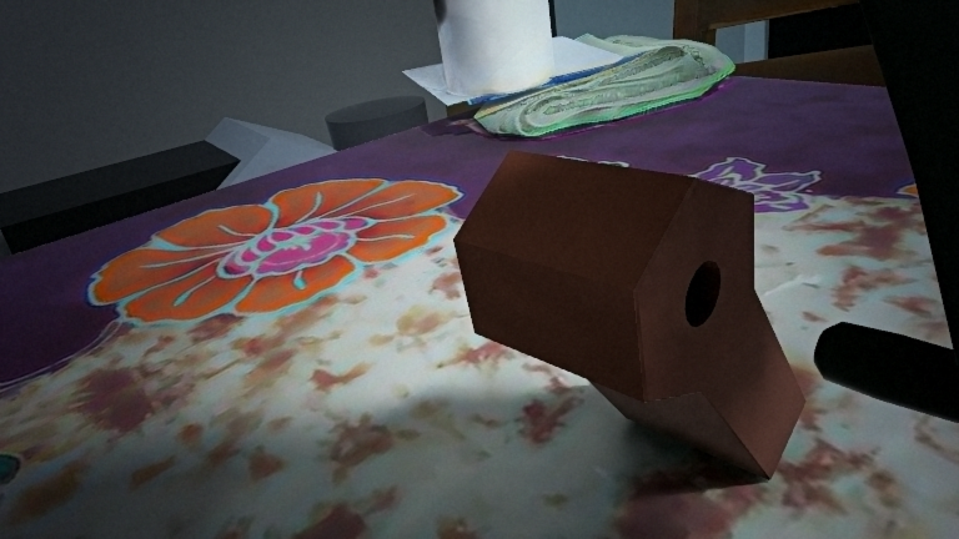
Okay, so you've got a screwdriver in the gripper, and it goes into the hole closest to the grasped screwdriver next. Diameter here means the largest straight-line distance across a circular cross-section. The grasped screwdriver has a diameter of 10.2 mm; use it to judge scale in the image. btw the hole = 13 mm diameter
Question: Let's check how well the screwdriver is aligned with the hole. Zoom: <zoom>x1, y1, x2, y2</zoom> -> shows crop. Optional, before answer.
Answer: <zoom>459, 39, 959, 539</zoom>
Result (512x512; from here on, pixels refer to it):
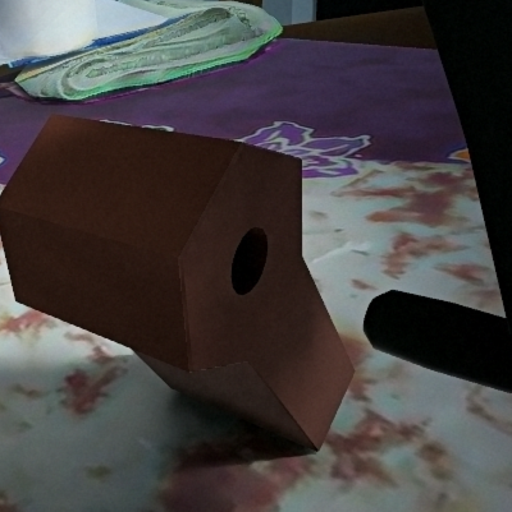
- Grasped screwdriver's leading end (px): (370,315)
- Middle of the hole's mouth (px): (249,261)
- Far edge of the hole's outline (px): (264,265)
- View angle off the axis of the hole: 64°
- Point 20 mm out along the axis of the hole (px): (359,290)
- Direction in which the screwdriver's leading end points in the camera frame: [-0.71, -0.23, 0.66]
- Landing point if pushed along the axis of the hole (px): (225,273)
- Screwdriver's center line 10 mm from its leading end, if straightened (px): (441,335)

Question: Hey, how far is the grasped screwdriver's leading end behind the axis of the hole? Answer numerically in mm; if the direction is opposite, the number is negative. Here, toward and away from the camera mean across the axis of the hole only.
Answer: -8.0

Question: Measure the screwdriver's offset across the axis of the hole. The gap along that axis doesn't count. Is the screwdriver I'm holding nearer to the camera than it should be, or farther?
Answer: It's nearer than it should be.
